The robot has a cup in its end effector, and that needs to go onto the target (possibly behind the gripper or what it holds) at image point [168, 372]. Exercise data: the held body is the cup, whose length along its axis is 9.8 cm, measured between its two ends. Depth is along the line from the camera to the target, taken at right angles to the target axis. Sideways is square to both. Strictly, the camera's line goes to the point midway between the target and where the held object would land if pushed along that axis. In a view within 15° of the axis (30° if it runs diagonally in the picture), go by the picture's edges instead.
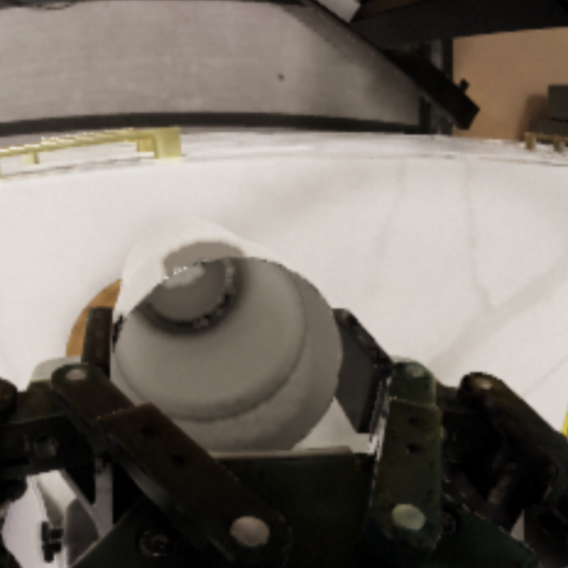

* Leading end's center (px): (184, 277)
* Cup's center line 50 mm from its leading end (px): (203, 316)
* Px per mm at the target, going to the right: 2.1
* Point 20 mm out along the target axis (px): (173, 391)
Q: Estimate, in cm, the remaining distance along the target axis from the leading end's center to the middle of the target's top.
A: Can't tell exactly at this size: probably 0.00 to 1.30 cm. A closer look would settle it.
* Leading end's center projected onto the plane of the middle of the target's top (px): (183, 275)
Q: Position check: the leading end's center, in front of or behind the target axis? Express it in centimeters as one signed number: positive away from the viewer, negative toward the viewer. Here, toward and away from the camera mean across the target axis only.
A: -4.27
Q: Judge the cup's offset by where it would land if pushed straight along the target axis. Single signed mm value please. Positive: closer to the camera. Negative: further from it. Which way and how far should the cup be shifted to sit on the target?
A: -42.7
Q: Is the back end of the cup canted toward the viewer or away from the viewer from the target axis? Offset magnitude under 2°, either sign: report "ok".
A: ok
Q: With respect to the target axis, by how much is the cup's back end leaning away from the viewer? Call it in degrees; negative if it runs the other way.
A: 0
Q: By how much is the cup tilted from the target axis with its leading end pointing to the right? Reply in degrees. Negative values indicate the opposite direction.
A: +1
